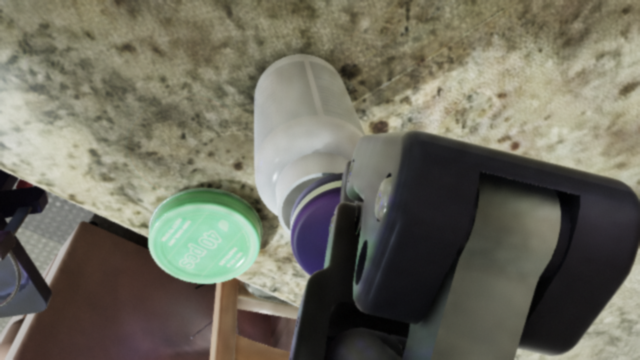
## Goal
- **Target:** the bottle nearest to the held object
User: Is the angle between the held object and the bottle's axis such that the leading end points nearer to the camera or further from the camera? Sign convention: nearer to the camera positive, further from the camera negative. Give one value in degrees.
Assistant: -8
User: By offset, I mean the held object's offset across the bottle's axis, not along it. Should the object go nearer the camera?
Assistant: Yes
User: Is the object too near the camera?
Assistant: No
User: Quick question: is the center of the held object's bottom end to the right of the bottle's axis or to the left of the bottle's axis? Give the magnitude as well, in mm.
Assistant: Right, 7 mm
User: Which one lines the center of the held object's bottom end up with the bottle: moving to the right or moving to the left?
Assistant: Left
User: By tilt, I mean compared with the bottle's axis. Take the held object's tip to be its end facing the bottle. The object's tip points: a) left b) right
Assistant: b
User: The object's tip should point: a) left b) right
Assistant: a
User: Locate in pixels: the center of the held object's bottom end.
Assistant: (344, 220)
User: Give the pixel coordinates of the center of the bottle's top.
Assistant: (322, 210)
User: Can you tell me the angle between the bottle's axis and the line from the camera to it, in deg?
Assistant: 39°
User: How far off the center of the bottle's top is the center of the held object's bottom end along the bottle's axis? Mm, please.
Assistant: 5 mm
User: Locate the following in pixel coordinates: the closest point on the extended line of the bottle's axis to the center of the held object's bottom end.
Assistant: (324, 219)
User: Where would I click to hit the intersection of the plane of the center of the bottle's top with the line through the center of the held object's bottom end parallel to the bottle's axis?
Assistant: (342, 211)
